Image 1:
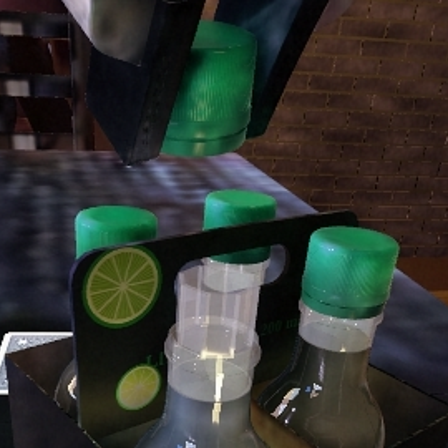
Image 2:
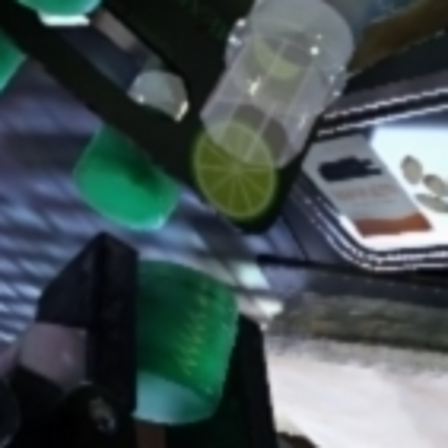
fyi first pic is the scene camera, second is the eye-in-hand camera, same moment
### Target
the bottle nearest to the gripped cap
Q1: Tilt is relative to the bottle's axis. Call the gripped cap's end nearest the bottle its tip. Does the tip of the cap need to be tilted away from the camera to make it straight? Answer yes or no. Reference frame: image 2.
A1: no

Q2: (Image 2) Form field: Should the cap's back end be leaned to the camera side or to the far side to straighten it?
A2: The back end should be leaned 7° to the far side.

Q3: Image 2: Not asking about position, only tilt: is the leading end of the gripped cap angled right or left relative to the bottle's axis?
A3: left

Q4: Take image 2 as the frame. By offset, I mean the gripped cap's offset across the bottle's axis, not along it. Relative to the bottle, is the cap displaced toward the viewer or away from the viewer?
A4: Away from the viewer
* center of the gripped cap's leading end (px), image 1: (189, 134)
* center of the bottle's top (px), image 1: (218, 279)
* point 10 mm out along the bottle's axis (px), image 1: (221, 240)
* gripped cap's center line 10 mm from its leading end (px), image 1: (192, 88)
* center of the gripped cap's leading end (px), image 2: (171, 296)
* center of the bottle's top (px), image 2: (249, 133)
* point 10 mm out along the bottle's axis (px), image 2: (228, 172)
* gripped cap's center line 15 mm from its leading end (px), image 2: (152, 368)
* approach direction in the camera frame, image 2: [0.41, -0.76, 0.50]
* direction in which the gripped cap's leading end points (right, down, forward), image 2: [0.20, -0.78, 0.59]
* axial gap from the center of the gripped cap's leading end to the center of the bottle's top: 33.4 mm
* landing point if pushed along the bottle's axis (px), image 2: (241, 159)
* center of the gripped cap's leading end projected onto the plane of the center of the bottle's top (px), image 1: (182, 272)

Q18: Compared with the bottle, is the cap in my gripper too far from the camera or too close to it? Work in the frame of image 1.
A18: It's too far from the camera.

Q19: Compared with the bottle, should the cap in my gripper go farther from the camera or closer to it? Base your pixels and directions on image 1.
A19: It should go closer to the camera.
